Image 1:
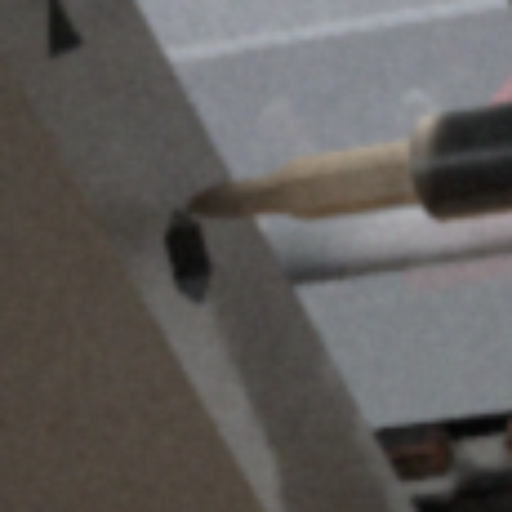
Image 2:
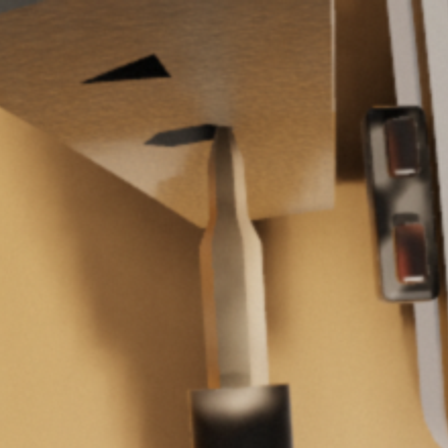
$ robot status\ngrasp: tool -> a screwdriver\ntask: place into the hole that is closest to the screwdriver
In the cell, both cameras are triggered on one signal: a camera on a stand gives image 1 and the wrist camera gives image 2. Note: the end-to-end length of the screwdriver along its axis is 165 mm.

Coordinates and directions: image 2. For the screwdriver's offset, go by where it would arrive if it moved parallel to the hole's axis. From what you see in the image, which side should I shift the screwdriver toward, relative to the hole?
The left
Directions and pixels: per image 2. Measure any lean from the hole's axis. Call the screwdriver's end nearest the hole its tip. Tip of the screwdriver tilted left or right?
Right
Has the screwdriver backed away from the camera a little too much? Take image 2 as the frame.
No
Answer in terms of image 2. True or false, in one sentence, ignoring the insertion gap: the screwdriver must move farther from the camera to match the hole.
True, it must move farther from the camera.
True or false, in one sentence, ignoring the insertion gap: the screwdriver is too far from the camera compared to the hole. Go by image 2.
False, it is not too far from the camera.
